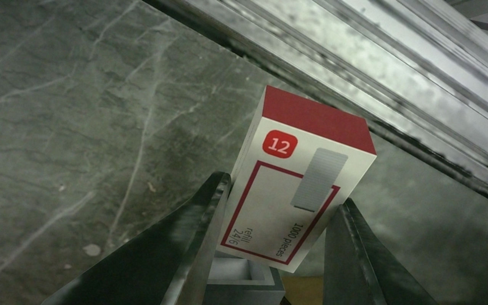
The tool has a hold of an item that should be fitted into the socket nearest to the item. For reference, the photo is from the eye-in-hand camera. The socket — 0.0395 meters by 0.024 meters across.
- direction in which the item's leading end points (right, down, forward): [-0.30, 0.75, 0.59]
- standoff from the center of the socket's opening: 20.6 mm
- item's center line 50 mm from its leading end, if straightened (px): (293, 146)
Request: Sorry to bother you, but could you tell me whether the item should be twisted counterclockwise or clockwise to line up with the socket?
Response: Counterclockwise
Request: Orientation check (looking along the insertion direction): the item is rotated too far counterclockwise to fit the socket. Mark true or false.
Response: False
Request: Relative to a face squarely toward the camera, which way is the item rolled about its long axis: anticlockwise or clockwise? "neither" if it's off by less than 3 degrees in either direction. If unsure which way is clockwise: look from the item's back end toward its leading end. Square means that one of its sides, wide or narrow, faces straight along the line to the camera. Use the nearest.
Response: anticlockwise
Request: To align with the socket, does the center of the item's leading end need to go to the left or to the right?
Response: left
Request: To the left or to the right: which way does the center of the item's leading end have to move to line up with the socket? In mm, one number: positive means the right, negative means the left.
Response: -10.3
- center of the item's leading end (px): (253, 239)
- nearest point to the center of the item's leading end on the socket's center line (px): (233, 227)
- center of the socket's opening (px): (221, 258)
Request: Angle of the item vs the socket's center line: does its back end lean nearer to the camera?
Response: yes
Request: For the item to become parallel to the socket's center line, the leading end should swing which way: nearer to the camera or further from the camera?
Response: nearer
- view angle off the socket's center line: 44 degrees
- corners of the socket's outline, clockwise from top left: (180, 237), (254, 242), (265, 280), (182, 278)
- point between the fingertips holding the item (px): (276, 214)
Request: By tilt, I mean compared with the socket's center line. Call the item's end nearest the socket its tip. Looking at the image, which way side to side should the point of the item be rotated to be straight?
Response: Right
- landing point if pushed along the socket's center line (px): (240, 270)
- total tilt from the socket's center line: 8 degrees
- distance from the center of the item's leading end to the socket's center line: 10.5 mm
